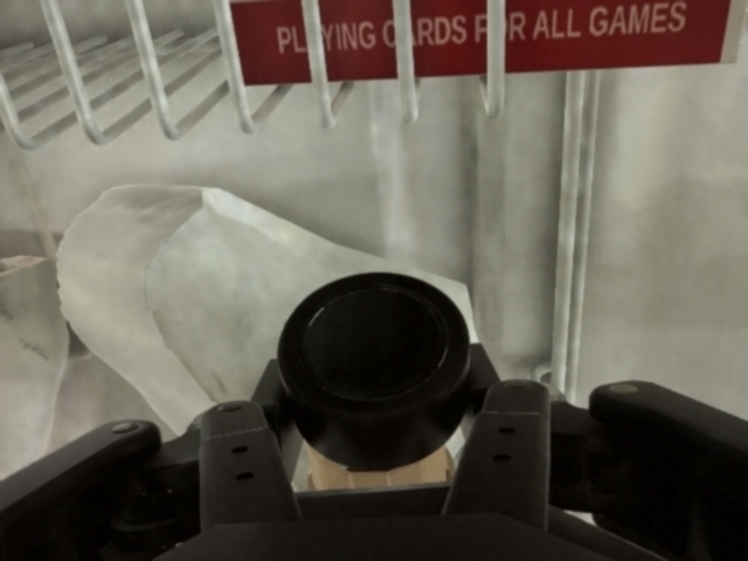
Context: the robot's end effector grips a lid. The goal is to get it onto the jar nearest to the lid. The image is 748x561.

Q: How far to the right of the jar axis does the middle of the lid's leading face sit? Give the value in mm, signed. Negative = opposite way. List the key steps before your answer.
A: Lower end at x=378, y=390, jar at x=375, y=424
Gap along the axis ≈ 17.3 mm
Pushed straight on, it lands at x=384, y=443
Its miss has a component of 7.1 px to the right
Scale that way ≈ 3.77 px/mm
Offset = 7.1 / 3.77 = 1.9 mm
Answer: 1.9
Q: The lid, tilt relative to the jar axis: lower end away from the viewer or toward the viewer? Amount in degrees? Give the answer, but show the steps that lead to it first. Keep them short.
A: If it were straight, the lid would be seen about 52° from end-on
It's seen about 36° from end-on
Its top leans 52 - 36 = 16° toward the viewer, so its lower end points away from the viewer
Answer: 16 degrees away
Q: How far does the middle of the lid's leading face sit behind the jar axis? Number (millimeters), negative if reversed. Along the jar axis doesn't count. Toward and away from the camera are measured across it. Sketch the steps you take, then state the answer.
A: Lower end at x=378, y=390, jar at x=375, y=424
Gap along the axis ≈ 17.3 mm
Pushed straight on, it lands at x=384, y=443
Its miss has a component of 19.4 px toward the viewer
Scale that way ≈ 2.57 px/mm
Offset = 19.4 / 2.57 = 7.5 mm
Answer: -7.5
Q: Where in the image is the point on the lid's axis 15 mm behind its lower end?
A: x=374, y=351
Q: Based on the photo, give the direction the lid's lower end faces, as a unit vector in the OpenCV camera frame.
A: [0.08, 0.71, 0.70]
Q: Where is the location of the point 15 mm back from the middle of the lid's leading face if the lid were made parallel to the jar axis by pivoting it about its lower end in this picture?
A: x=373, y=339
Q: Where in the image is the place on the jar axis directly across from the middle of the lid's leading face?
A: x=369, y=372
